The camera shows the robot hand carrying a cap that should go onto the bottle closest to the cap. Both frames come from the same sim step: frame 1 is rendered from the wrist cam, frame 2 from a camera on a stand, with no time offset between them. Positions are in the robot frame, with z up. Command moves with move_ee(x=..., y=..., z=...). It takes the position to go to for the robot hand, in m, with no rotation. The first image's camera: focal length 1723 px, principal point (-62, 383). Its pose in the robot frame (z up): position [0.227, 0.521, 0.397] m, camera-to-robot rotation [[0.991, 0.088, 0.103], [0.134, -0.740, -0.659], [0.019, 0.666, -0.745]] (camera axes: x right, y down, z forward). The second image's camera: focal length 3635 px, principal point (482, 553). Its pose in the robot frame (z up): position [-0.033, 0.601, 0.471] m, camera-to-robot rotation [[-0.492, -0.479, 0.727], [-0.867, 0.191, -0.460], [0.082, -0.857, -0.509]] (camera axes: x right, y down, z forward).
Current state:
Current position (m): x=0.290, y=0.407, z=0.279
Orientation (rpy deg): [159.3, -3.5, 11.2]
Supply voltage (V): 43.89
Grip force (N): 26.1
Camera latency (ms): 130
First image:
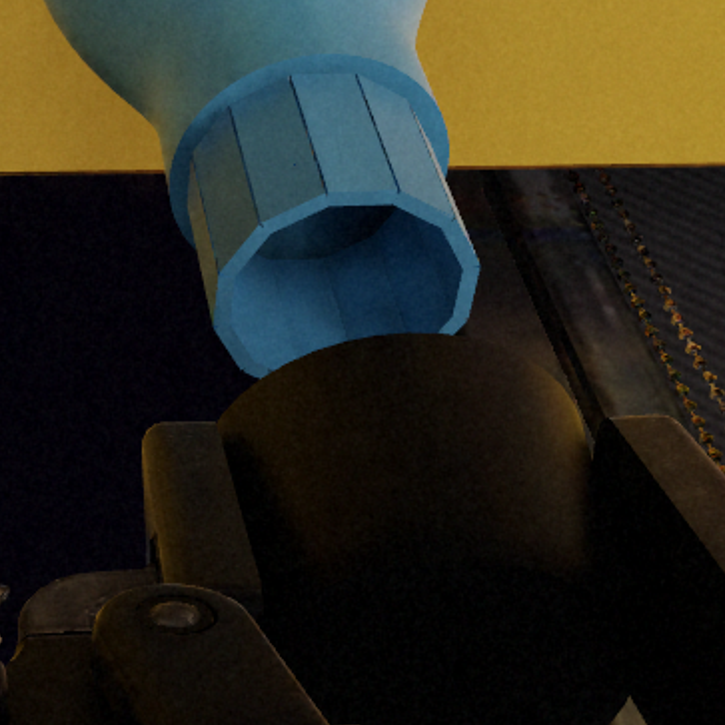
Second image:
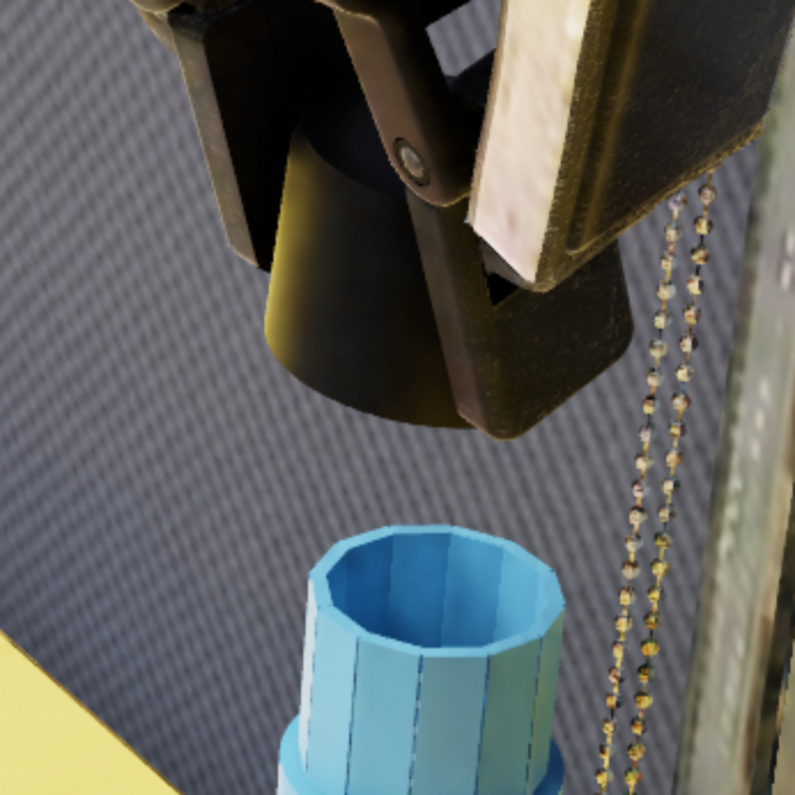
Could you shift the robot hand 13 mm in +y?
move_ee(x=0.290, y=0.420, z=0.279)
